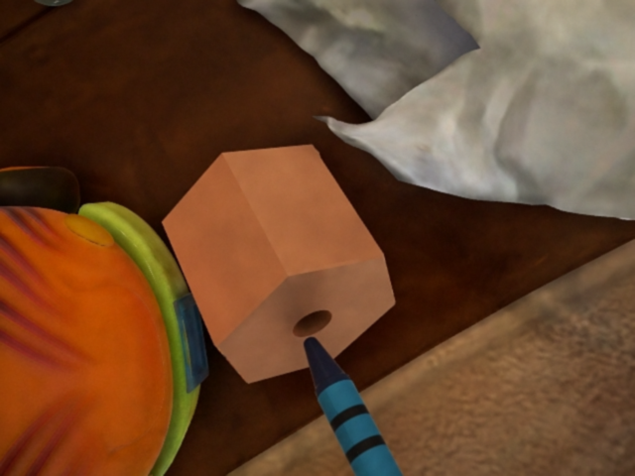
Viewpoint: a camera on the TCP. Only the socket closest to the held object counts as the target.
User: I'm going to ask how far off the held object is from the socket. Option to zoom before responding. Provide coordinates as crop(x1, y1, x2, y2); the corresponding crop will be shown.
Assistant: crop(200, 226, 450, 476)
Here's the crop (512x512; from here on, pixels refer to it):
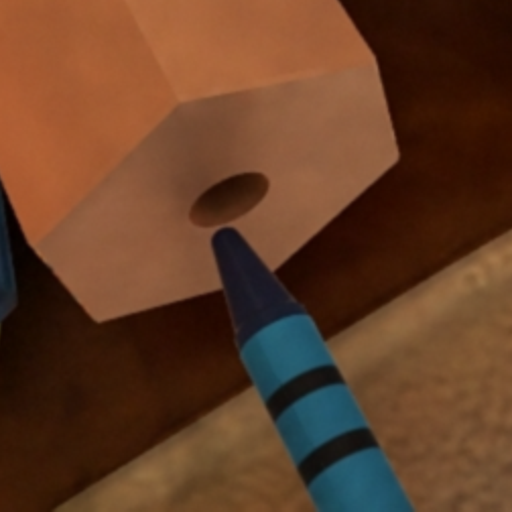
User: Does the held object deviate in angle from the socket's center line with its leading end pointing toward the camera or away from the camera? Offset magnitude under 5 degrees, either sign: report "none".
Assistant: none
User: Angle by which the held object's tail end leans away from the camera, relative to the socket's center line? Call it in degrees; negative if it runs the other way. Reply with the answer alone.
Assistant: +1.0
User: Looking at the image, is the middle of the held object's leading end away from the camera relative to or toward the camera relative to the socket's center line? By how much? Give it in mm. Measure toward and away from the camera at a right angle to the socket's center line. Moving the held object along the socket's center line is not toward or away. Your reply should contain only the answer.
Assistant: 0.2 mm away
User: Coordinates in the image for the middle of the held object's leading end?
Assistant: (221, 231)
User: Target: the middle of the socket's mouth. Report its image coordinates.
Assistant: (229, 200)
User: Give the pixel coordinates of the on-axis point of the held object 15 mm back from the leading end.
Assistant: (288, 360)
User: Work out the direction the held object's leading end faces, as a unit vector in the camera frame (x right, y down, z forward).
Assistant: [-0.43, -0.73, 0.53]
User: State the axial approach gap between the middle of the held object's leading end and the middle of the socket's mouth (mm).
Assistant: 2.5
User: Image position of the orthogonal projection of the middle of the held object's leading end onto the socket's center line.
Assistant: (240, 219)
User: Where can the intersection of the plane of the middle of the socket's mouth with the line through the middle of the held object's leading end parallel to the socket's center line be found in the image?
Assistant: (210, 211)
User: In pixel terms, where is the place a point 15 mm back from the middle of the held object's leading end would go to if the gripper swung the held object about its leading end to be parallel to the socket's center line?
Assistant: (288, 359)
